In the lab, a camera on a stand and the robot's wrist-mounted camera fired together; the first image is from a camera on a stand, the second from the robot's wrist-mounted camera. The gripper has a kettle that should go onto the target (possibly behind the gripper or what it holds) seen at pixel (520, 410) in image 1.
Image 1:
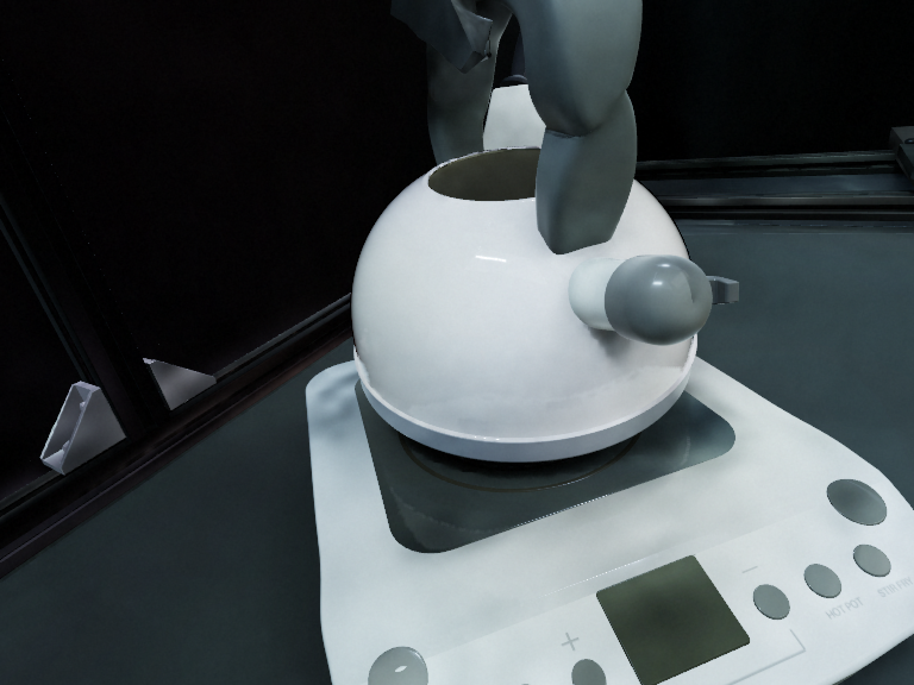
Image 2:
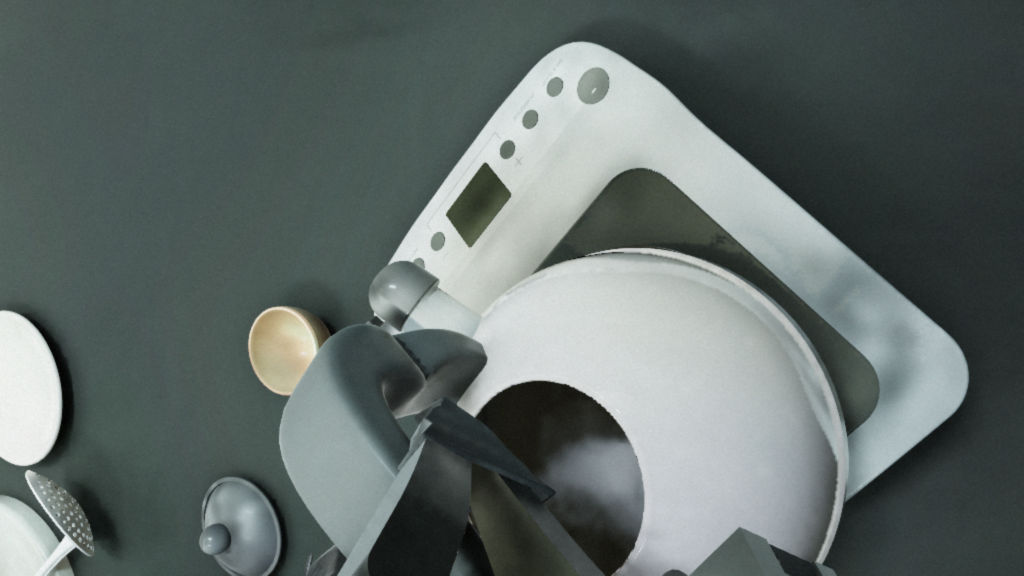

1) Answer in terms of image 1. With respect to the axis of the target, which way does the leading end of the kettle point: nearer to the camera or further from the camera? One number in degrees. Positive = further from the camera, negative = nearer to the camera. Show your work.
If it were straight, the kettle would be seen about 62° from end-on
It's seen about 55° from end-on
Its tail end leans 62 - 55 = 7° nearer to the camera, so its leading end points further from the camera
Final answer: +7
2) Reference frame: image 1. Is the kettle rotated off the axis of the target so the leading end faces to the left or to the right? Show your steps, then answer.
Leading end at [518, 342]
50 mm back along its center line: [511, 221]
If it were straight, that would be at [506, 216]
The difference has a component of 5.0 px to the right
At about 2.94 px/mm, that's 5.0 / 2.94 = 1.7 mm
Its tail end leans asin(1.7 / 50) = 2° that way, so its leading end points to the left
Final answer: Left
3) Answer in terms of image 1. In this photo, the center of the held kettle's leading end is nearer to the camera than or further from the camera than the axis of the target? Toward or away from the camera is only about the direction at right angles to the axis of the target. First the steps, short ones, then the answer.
Image 1: leading end at [518, 342], target at [520, 410]
Image 2: leading end at [642, 438], target at [632, 366]
Let g be the gap along the axis, d the offset away from image 1's camera, and s the offset to the right in image 1
s ≈ 1.7 mm
In image 1 it looks 26.4 mm out along the axis: 0.82 g + 0.58 d = 26.4
In image 2 it looks 21.4 mm across the axis (down is positive): 0.99 d - 0.16 s = 21.4
Solving: g = 16.7 mm, d = 21.9 mm
Final answer: Further
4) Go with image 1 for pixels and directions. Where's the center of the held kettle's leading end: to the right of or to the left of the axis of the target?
Right
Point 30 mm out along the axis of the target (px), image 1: [513, 338]
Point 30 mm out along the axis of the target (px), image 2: [605, 385]
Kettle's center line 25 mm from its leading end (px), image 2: [612, 453]
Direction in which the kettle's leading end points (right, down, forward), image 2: [0.52, 0.00, 0.86]
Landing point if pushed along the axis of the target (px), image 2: [656, 425]
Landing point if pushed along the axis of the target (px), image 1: [521, 378]
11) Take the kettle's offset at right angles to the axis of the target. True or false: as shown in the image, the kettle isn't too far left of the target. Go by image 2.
True
